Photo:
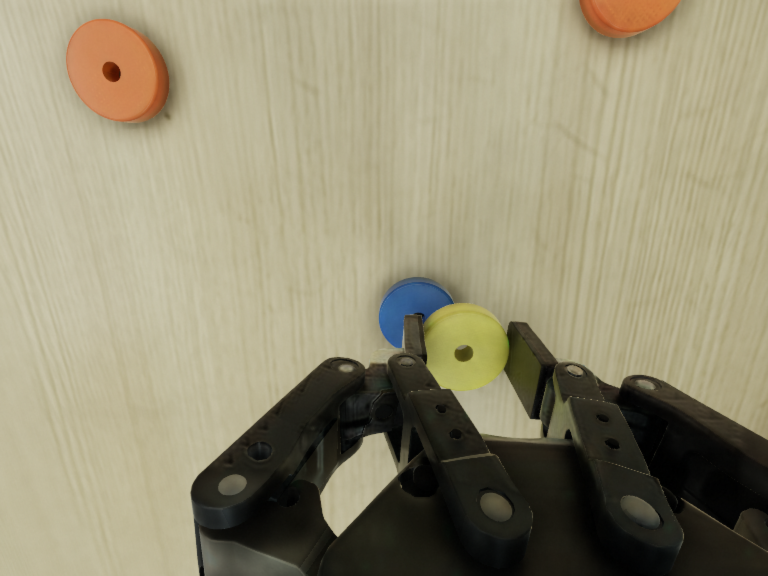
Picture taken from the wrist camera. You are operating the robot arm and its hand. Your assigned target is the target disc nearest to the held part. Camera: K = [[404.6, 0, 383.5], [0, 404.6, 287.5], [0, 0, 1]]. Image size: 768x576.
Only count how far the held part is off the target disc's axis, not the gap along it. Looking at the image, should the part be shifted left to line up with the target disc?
Yes
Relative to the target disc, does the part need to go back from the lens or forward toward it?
Forward toward the lens, 5.7 mm.
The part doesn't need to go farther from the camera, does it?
No, it doesn't.
